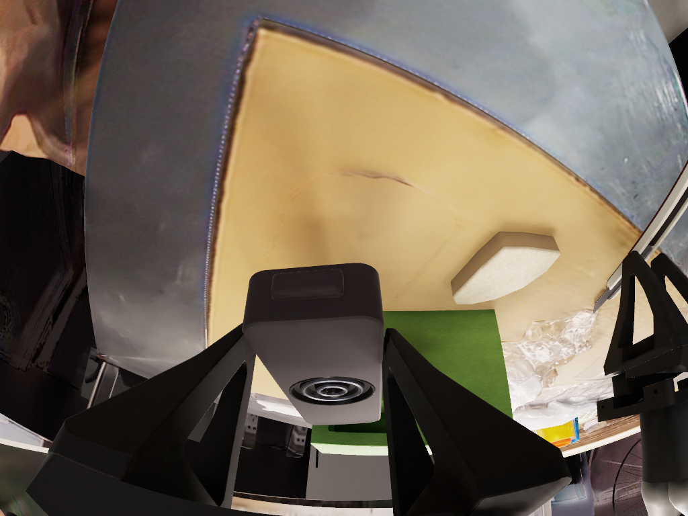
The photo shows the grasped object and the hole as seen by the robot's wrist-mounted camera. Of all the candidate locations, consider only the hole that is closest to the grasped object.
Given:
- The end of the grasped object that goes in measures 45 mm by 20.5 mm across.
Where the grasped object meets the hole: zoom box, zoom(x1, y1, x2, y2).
zoom(250, 240, 510, 500)
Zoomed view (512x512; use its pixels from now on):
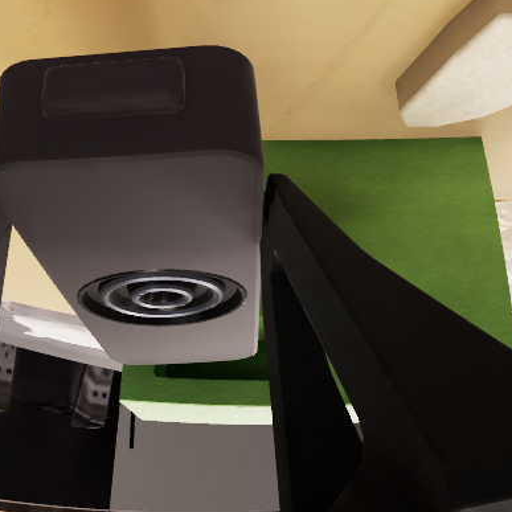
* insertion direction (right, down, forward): [0.07, 0.65, 0.76]
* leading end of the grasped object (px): (184, 334)
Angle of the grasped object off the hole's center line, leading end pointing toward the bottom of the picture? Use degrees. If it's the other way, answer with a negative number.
+1
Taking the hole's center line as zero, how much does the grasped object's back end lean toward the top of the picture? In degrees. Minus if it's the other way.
+1
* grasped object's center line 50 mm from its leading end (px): (167, 282)
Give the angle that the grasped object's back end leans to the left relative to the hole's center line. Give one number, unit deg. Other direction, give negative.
+1
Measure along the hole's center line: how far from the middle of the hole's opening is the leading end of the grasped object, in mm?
Unclear from nearly end-on: probably 0 to 11 mm. A side view would help.
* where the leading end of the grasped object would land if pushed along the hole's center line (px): (185, 337)
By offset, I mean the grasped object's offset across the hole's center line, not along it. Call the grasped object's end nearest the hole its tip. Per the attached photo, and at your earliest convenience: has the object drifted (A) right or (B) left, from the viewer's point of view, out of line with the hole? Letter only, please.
B
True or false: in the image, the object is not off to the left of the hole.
False
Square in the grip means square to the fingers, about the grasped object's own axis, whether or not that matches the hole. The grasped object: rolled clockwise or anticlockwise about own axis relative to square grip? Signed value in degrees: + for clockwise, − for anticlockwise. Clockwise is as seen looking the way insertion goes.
-3
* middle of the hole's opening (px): (227, 347)
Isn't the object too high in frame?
Yes
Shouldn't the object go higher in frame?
No
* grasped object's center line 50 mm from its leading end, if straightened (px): (169, 285)
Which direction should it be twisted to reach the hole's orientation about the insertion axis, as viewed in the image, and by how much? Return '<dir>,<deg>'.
clockwise,6
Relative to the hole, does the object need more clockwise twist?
Yes.
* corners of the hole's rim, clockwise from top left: (157, 312), (300, 315), (300, 380), (152, 376)
